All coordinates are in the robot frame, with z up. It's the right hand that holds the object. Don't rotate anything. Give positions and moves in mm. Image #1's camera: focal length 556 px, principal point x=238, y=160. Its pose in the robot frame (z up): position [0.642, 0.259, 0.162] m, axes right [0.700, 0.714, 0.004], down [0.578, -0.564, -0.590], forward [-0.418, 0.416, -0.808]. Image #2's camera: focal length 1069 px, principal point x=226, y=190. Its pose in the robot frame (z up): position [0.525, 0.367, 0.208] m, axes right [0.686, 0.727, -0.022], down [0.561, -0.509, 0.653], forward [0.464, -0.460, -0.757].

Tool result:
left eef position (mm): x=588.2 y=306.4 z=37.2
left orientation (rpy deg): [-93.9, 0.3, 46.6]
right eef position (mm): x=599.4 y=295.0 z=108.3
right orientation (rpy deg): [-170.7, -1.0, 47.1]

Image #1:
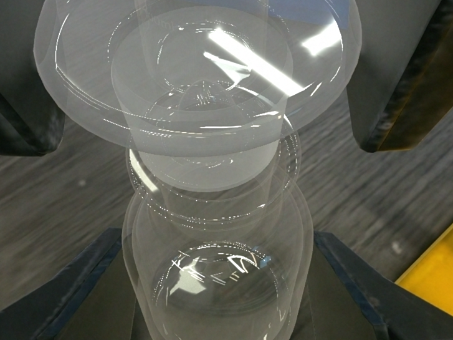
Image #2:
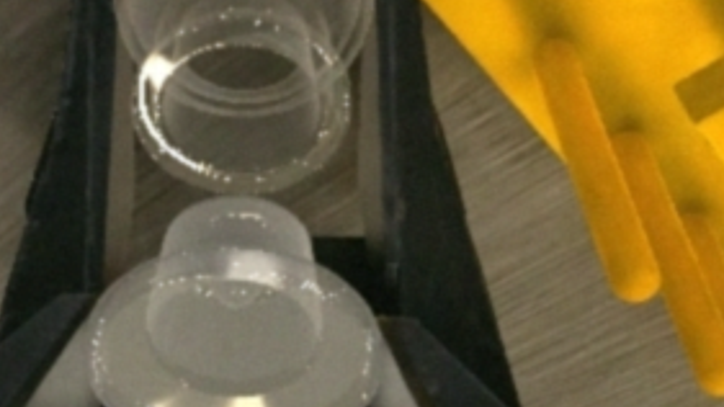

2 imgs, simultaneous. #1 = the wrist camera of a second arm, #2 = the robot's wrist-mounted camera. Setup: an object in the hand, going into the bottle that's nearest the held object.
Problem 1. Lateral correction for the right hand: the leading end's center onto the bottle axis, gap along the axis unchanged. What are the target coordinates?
x=591.3 y=302.9 z=108.3
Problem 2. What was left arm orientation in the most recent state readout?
[-93.9, 0.3, 46.6]
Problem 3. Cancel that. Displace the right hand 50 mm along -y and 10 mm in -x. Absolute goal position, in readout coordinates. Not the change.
x=589.4 y=245.0 z=108.3
